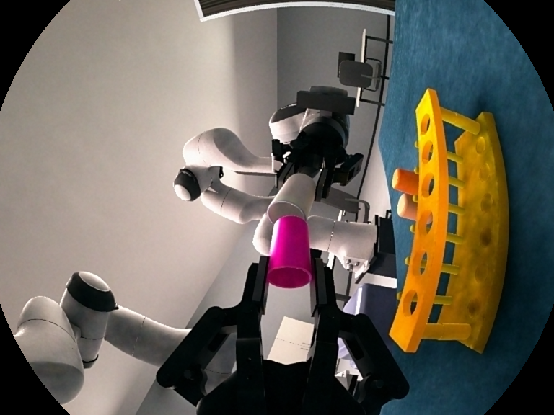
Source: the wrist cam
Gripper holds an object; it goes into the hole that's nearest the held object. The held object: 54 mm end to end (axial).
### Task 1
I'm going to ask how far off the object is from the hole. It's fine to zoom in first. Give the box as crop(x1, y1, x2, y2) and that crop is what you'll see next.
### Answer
crop(230, 170, 360, 300)
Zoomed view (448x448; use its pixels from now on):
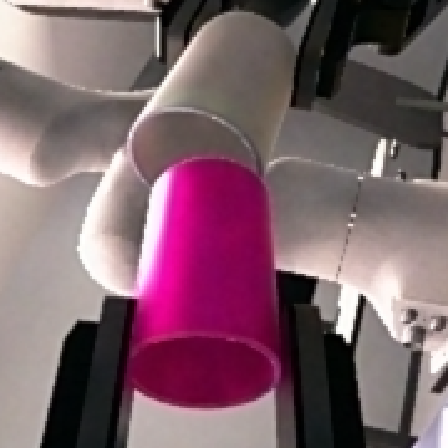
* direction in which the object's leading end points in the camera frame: [0.07, -0.65, 0.75]
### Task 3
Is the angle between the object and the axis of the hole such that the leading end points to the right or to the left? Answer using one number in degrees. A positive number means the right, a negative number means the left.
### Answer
-15
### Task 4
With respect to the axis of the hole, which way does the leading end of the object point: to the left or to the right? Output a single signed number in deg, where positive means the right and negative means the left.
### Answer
-15
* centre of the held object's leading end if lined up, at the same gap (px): (189, 173)
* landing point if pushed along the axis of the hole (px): (215, 182)
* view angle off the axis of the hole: 46 degrees
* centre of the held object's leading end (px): (211, 192)
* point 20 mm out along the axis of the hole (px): (168, 218)
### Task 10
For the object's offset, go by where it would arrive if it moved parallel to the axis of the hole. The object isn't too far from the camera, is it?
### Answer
Yes, it is.
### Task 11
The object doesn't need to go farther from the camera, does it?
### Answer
No, it doesn't.
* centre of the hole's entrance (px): (193, 163)
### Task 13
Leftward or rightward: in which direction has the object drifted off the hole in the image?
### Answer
Rightward
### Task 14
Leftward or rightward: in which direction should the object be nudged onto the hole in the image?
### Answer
Leftward
